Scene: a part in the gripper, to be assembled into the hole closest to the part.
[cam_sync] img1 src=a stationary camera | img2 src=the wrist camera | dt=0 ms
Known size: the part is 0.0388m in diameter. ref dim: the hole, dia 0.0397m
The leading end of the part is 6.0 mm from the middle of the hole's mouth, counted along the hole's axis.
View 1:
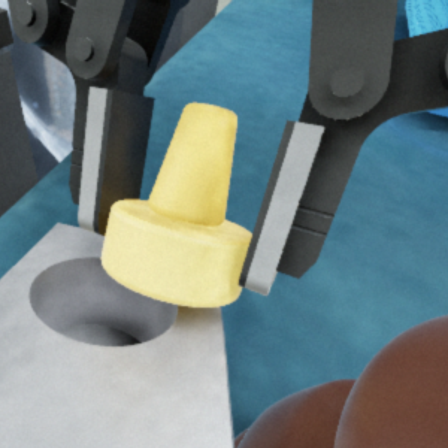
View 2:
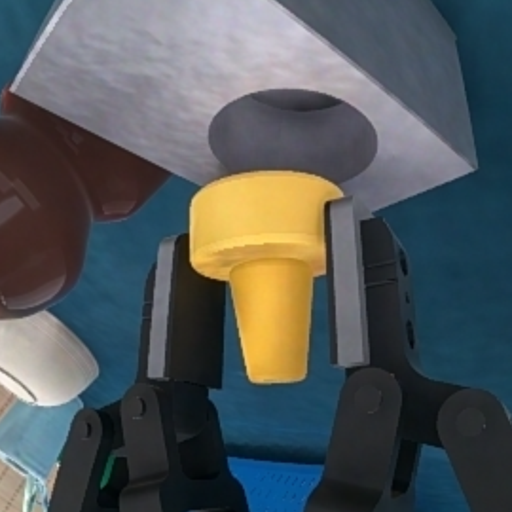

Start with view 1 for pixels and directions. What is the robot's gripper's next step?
Tilt the part's tail end 10° to the near side, pivoting on its leading end. Move the part 16.0 mm left and 5.8 mm to the near side. Then guide it straight in.
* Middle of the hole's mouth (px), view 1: (105, 294)
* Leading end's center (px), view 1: (169, 276)
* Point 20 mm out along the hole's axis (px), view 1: (116, 227)
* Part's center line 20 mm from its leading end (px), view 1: (186, 206)
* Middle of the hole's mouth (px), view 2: (292, 145)
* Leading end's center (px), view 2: (267, 200)
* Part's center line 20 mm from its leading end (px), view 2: (271, 277)
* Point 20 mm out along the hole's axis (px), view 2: (287, 222)
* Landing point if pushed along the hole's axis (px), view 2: (269, 180)
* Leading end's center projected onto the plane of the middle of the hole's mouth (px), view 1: (164, 294)

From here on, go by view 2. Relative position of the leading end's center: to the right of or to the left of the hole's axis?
Left

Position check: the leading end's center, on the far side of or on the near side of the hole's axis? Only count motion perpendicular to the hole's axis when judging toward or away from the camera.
Far side

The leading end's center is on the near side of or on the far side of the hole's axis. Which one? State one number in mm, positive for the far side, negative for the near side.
16.3
